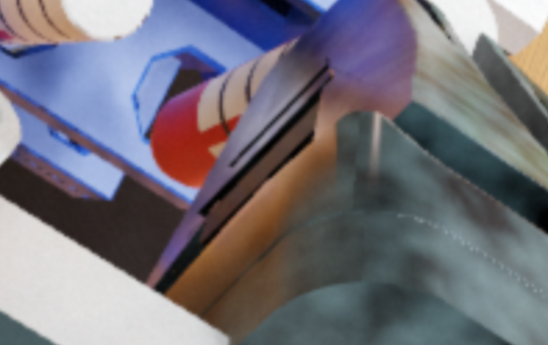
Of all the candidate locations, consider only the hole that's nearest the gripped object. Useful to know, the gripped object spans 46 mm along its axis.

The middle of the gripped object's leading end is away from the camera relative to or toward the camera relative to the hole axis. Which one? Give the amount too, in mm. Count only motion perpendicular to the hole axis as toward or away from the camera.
Toward, 4.7 mm
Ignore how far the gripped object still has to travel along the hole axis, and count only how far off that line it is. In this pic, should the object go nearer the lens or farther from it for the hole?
Farther
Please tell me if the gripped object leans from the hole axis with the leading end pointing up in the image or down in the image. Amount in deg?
Down, 13°
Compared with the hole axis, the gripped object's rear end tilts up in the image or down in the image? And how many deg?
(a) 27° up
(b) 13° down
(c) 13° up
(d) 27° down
c
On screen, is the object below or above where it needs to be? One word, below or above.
below
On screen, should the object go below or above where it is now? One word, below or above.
above
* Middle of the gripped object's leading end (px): (181, 147)
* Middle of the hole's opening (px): (183, 104)
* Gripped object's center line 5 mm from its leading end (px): (206, 136)
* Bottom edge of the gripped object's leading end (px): (185, 188)
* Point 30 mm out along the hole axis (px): (342, 105)
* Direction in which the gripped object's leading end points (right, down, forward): [-0.48, 0.22, 0.85]
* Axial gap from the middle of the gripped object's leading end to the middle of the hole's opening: 9.0 mm
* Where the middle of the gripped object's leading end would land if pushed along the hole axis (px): (138, 145)
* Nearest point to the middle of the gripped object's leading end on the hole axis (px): (227, 104)
